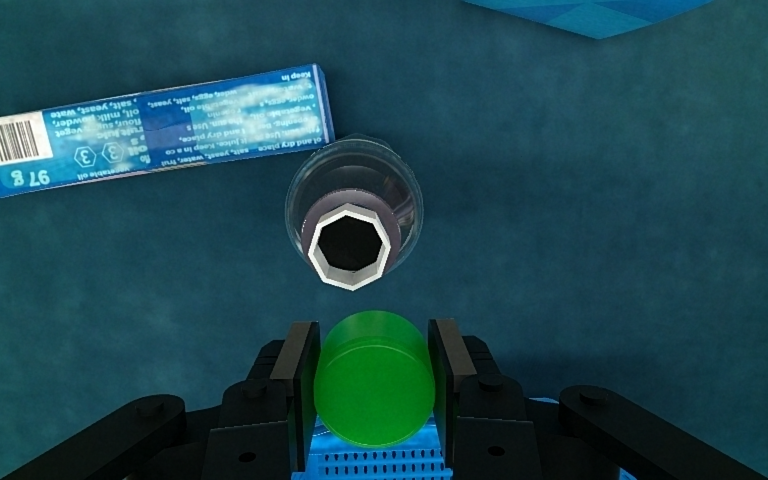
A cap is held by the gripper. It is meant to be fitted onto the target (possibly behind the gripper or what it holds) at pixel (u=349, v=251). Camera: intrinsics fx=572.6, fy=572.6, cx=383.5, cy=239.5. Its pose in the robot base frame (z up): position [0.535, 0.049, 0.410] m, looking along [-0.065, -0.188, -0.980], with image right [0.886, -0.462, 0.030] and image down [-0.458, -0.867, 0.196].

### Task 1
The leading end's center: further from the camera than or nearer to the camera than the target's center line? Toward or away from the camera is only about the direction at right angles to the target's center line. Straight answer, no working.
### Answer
further
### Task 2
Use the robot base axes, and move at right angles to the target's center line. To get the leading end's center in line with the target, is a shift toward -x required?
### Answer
no
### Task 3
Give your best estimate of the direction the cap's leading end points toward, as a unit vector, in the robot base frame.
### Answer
[0.04, 0.03, -1.00]
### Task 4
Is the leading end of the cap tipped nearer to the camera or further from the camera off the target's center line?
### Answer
nearer
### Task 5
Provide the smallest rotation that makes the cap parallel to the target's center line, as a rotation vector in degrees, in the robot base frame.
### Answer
[-2, 2, 0]
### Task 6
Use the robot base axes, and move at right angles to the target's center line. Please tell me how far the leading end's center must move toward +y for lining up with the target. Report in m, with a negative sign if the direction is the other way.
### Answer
0.0272
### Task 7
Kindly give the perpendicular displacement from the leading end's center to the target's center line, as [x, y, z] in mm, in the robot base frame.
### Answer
[5.8, 27.2, 0.0]
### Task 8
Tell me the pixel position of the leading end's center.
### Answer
[374, 362]
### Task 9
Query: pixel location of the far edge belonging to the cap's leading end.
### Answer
[373, 411]
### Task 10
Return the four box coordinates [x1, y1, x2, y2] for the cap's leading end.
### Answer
[319, 310, 429, 411]
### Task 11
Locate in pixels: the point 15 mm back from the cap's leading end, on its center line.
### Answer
[374, 388]
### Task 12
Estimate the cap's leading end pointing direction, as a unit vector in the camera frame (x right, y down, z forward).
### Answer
[-0.01, -0.24, 0.97]
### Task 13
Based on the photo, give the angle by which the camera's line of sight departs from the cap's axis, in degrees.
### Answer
26°
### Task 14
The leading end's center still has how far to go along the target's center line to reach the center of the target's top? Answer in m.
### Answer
Unclear when looking along the axis: roughly 0.0100 to 0.0280 m. A look from the side would settle it.
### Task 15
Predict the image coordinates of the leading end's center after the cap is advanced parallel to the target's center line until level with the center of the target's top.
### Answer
[373, 333]
